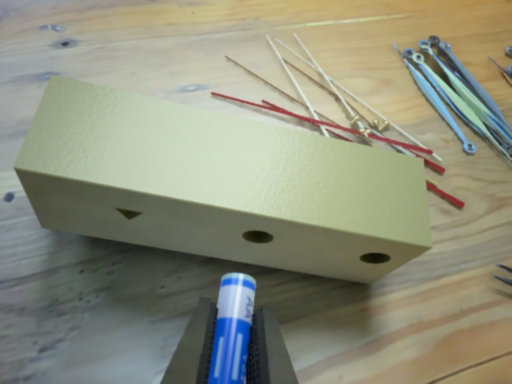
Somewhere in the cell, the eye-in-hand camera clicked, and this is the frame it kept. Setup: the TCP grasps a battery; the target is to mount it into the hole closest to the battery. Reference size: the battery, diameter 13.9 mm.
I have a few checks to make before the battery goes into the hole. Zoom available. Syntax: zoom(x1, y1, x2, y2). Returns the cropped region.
zoom(90, 94, 380, 384)
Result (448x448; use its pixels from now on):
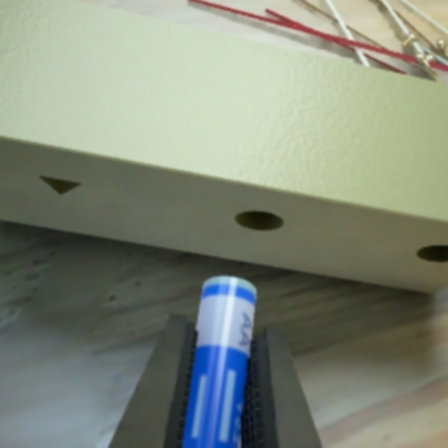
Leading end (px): (230, 286)
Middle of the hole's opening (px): (259, 220)
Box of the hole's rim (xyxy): [234, 210, 283, 230]
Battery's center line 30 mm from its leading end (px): (214, 404)
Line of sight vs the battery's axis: 67°
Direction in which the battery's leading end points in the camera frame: [0.11, -0.82, 0.56]
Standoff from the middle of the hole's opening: 26 mm
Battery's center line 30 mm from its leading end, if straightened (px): (216, 406)
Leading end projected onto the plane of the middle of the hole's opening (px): (240, 196)
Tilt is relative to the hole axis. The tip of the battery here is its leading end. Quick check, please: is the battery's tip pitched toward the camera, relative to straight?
No
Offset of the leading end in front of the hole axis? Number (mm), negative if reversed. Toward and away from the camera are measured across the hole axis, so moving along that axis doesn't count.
+16
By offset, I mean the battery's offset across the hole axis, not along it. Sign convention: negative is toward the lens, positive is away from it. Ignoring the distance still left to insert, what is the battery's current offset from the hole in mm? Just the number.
-16
